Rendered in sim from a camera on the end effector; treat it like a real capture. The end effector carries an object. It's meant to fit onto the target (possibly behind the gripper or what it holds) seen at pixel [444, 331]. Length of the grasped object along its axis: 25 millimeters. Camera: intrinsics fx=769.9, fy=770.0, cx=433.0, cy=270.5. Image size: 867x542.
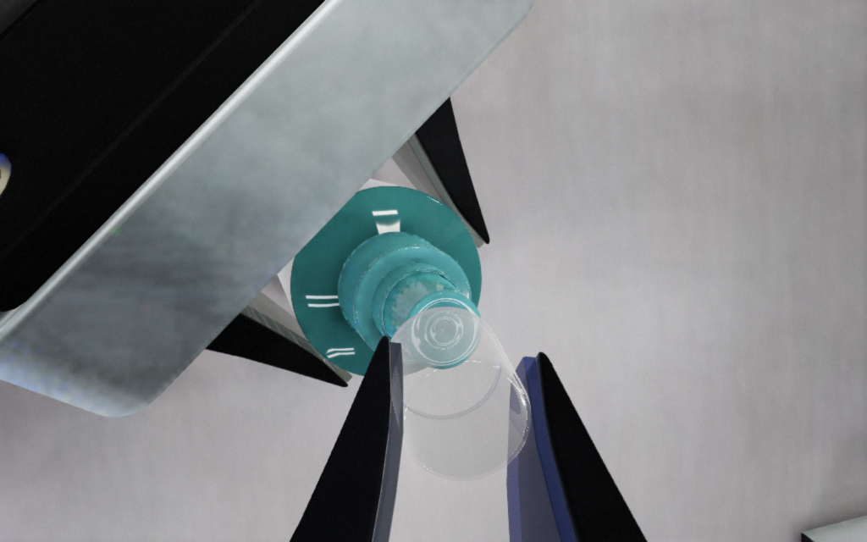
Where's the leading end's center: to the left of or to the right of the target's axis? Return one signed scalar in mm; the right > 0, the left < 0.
-1.4

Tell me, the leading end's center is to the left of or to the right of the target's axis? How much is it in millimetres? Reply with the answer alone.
left, 1.4 mm

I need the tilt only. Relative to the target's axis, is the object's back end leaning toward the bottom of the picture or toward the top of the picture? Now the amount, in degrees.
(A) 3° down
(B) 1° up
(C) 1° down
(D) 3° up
A

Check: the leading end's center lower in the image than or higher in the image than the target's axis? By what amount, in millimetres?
lower, 4.6 mm

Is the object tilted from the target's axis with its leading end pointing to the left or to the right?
right

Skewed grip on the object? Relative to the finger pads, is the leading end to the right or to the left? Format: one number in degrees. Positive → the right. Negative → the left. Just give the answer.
0

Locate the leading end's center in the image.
(443, 363)

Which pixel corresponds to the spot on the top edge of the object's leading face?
(444, 306)

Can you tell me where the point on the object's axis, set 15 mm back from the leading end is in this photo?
(456, 395)

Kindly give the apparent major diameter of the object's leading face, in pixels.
118 px

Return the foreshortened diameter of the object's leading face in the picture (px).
110 px

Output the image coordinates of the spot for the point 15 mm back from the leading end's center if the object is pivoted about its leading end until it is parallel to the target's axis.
(469, 390)

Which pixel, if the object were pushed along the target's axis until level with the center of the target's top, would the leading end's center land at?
(437, 356)
